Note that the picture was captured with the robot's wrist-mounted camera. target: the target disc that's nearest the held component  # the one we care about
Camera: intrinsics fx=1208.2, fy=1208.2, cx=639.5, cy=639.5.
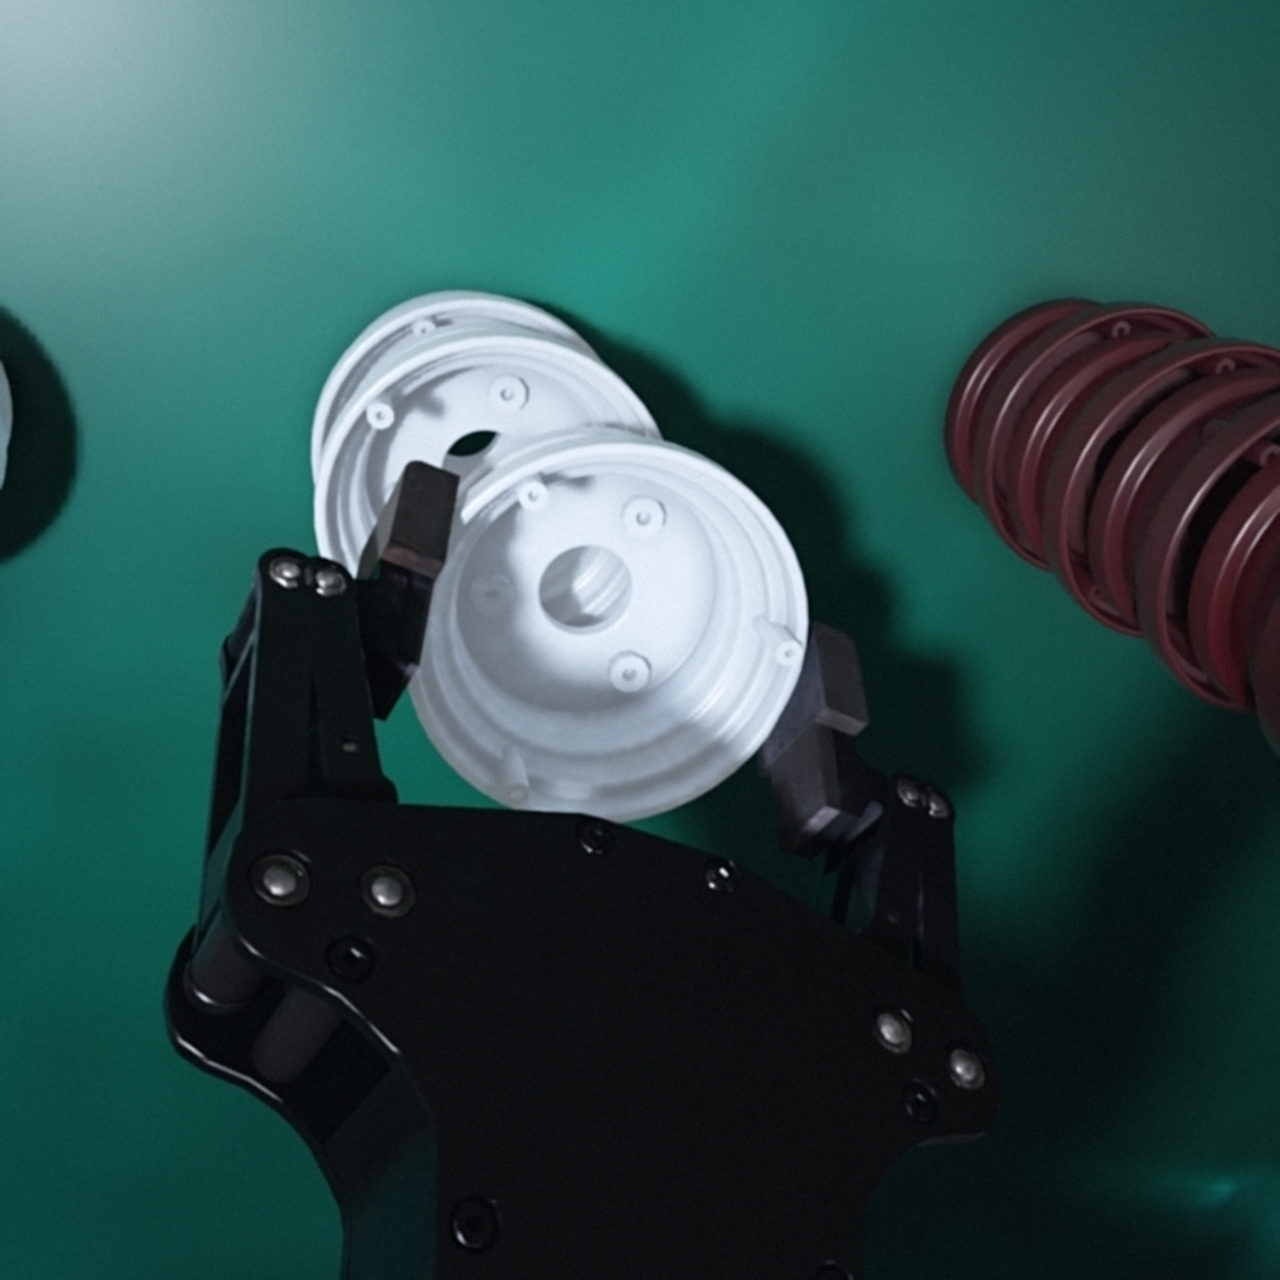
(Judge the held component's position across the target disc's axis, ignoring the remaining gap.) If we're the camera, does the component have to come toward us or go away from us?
toward us
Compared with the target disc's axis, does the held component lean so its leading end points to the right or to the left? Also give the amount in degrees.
0.0°
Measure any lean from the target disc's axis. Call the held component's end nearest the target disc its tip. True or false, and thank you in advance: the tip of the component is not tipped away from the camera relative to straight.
False
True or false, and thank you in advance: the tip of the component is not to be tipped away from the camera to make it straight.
True
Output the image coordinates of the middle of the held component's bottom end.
(582,584)
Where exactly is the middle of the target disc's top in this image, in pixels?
(501,518)
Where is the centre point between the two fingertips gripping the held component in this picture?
(618,604)
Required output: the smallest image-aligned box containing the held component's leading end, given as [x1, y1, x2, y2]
[421, 426, 736, 726]
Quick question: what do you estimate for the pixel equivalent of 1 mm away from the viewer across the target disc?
5.7
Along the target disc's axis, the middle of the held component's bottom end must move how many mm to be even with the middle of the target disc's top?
7.3 mm
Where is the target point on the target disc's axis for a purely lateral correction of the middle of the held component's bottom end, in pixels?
(507,534)
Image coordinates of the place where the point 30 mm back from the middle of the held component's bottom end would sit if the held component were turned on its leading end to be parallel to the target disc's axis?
(621,667)
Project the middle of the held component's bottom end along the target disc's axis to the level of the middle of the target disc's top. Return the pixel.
(574,566)
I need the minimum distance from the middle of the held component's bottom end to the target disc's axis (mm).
15.6 mm
